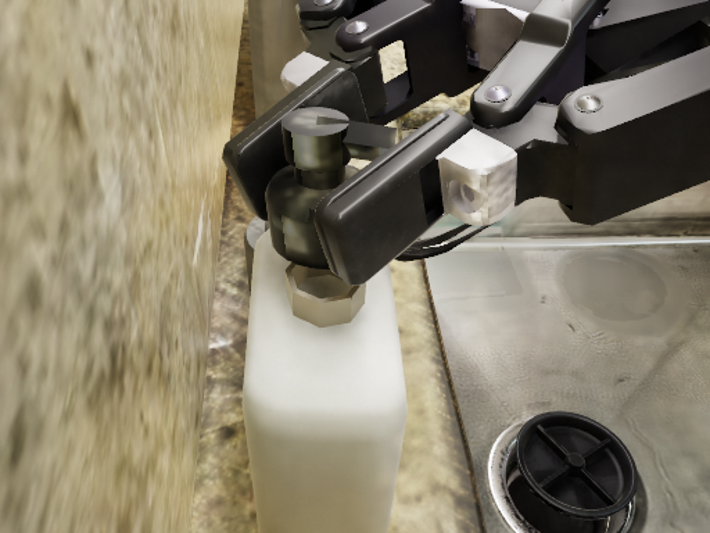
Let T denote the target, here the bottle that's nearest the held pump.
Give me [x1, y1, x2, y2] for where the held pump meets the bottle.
[110, 80, 450, 420]
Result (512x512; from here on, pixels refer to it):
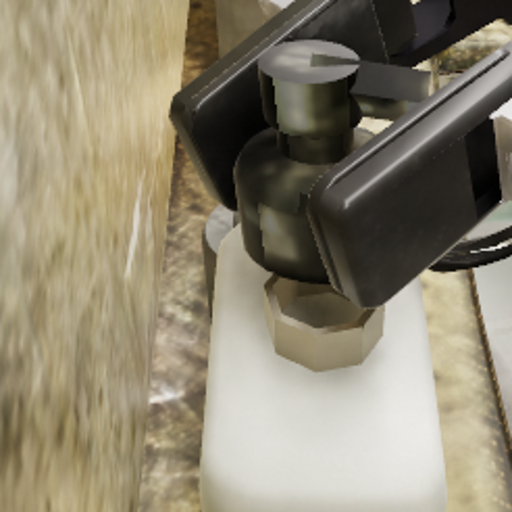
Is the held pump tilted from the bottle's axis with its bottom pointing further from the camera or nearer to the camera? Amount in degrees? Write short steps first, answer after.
If it were straight, the held pump would be seen about 48° from end-on
It's seen about 54° from end-on
Its upper end leans 54 - 48 = 6° further from the camera, so its bottom points nearer to the camera
Answer: Nearer, 6 degrees
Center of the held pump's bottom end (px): (324, 240)
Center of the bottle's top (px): (324, 291)
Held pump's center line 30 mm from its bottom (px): (308, 63)
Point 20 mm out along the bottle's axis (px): (324, 195)
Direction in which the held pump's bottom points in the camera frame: [0.05, 0.78, 0.62]
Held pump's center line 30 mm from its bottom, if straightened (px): (324, 75)
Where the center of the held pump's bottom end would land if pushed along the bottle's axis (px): (323, 288)
